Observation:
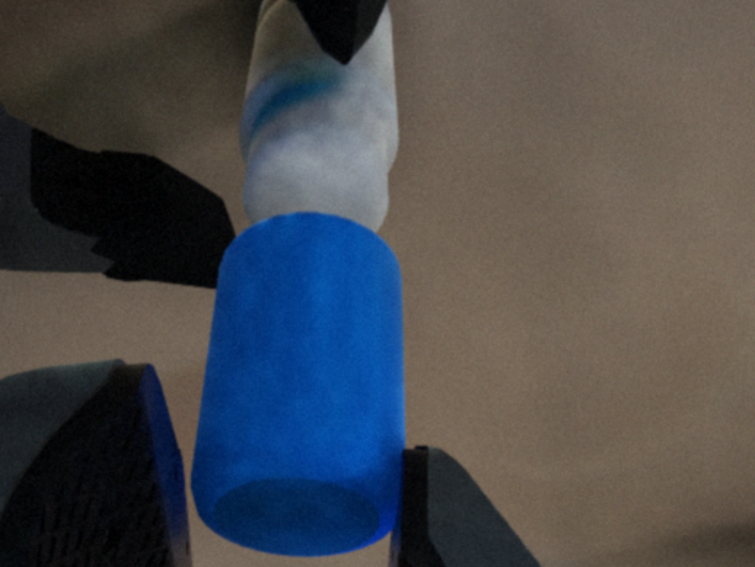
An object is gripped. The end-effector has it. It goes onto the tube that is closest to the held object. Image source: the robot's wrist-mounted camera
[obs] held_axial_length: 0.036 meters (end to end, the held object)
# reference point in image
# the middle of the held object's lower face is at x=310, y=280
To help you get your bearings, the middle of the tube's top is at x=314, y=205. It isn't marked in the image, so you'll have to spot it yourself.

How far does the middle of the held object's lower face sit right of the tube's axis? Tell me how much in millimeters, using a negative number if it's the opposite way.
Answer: -0.1
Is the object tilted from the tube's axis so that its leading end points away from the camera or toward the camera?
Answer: toward
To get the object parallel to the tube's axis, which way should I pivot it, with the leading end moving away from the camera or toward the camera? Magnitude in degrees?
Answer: away, 6 degrees
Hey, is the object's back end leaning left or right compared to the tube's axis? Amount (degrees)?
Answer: 0 degrees
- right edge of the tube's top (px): x=388, y=209
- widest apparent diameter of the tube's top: 147 px
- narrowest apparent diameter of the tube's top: 122 px
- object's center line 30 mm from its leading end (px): x=299, y=472
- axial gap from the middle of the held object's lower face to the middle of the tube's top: 16.8 mm
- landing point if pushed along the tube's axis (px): x=313, y=207
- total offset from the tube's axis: 0.4 mm
